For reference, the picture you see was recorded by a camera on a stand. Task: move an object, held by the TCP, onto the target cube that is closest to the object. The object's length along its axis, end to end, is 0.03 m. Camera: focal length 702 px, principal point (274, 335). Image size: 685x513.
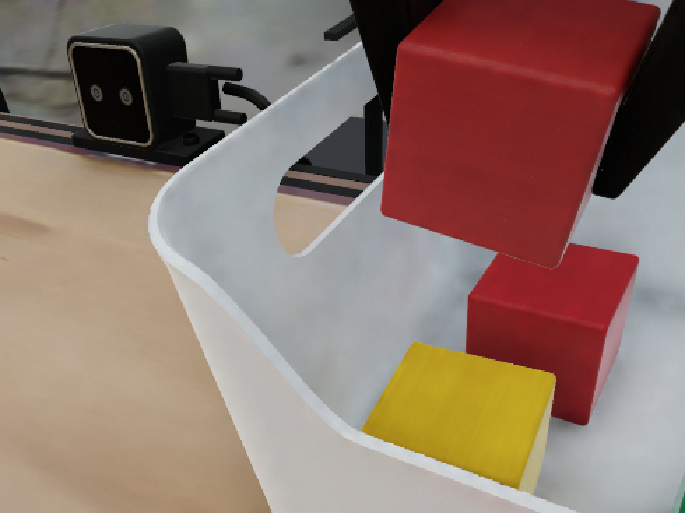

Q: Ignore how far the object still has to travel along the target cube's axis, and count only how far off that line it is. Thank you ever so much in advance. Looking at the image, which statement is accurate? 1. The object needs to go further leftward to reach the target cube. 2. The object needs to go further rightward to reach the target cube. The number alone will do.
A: 1
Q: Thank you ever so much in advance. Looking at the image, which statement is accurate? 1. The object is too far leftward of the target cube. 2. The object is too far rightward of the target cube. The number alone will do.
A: 2
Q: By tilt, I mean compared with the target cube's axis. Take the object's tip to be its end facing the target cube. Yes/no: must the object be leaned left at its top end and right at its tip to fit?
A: yes
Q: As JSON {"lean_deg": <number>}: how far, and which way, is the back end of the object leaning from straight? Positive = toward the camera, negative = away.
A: {"lean_deg": 6}
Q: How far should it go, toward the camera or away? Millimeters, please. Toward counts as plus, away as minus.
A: +15 mm
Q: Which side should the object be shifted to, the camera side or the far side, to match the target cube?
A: The camera side, 15 mm.
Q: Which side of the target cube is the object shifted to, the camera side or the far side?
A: The far side, 15 mm.
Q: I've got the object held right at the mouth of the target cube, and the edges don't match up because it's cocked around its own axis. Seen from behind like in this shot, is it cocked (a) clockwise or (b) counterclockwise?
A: a
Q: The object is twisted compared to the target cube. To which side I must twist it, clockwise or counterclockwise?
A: Counterclockwise
